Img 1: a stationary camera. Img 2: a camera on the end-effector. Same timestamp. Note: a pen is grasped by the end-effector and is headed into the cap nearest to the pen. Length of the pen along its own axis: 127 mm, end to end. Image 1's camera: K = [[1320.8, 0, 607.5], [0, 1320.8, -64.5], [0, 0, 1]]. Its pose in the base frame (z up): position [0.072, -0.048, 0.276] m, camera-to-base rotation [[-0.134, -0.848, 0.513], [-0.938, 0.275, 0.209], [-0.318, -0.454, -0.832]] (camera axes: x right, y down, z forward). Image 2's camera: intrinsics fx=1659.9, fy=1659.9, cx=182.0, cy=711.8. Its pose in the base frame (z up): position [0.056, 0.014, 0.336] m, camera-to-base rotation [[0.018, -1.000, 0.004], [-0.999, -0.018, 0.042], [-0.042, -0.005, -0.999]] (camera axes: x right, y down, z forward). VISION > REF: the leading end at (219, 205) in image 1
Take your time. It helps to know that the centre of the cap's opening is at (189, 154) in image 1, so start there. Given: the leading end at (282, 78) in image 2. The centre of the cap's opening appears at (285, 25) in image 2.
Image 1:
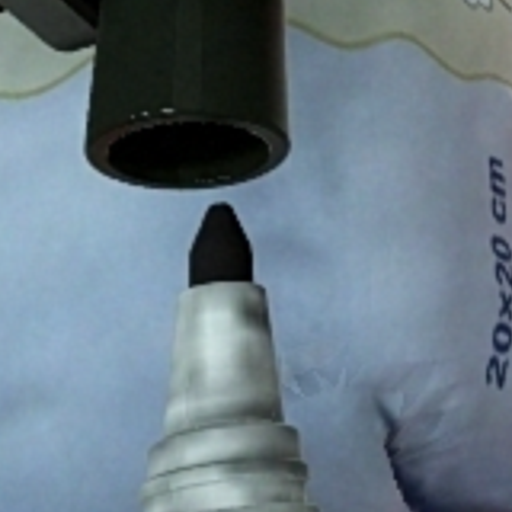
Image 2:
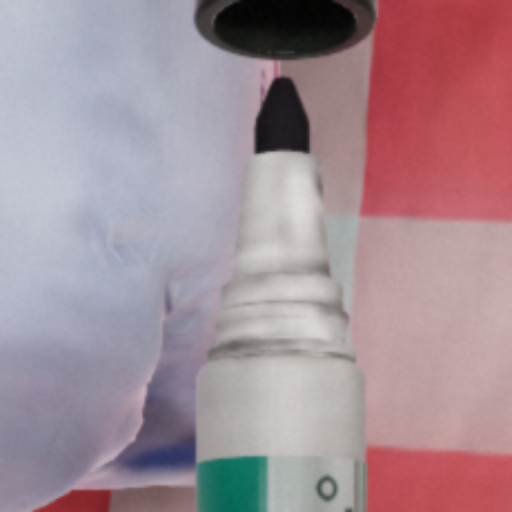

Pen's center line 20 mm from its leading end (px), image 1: (225, 453)
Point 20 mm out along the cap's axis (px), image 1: (182, 403)
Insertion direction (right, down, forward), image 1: [-0.14, -0.85, 0.51]
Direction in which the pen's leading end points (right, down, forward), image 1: [-0.16, -0.86, 0.48]
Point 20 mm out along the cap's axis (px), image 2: (281, 248)
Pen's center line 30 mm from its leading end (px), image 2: (281, 406)
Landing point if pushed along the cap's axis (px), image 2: (282, 46)
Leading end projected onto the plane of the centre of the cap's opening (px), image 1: (220, 171)
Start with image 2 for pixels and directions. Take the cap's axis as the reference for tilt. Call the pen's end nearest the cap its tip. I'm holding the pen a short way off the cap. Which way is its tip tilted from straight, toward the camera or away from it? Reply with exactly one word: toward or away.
toward
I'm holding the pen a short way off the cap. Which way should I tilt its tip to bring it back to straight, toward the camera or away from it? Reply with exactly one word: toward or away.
away
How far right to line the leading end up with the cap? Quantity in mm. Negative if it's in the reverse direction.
0.2
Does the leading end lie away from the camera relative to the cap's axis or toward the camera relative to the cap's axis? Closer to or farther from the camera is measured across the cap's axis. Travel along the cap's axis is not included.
Away
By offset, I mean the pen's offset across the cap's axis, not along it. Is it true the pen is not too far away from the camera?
No
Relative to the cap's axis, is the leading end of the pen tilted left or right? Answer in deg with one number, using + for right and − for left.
-1
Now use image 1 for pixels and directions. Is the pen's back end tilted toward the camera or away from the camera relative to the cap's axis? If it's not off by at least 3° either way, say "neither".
neither
